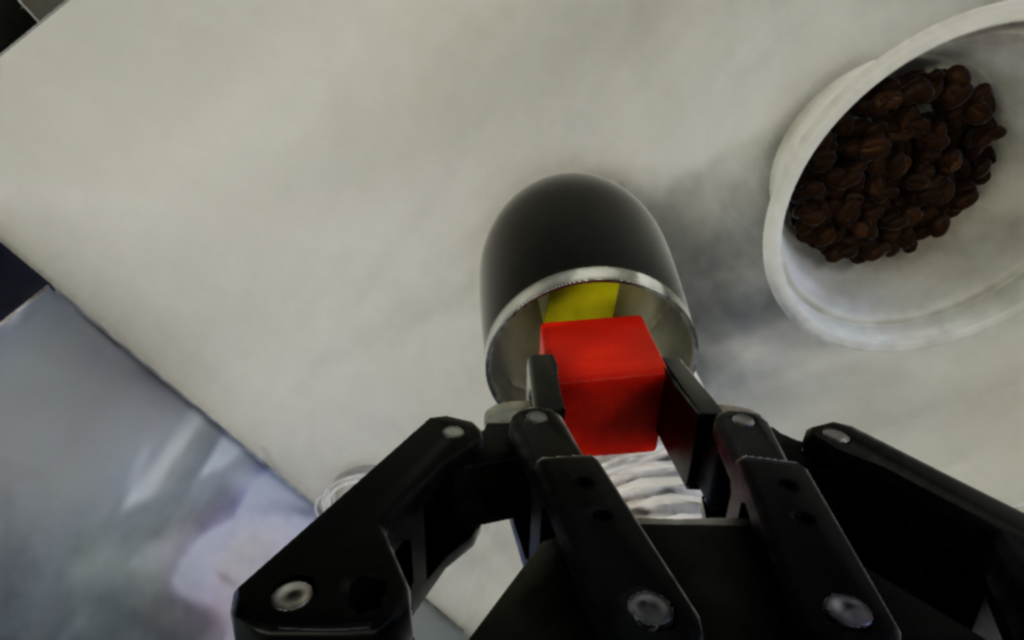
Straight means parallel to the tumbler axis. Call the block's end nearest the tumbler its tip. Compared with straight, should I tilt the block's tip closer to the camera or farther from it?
Closer to the camera.

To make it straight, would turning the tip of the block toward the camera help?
Yes

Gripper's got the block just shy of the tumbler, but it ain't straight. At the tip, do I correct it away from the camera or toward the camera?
Toward

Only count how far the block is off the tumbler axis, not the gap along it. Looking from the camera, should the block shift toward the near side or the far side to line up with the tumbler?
Far side

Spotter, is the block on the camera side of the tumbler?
Yes
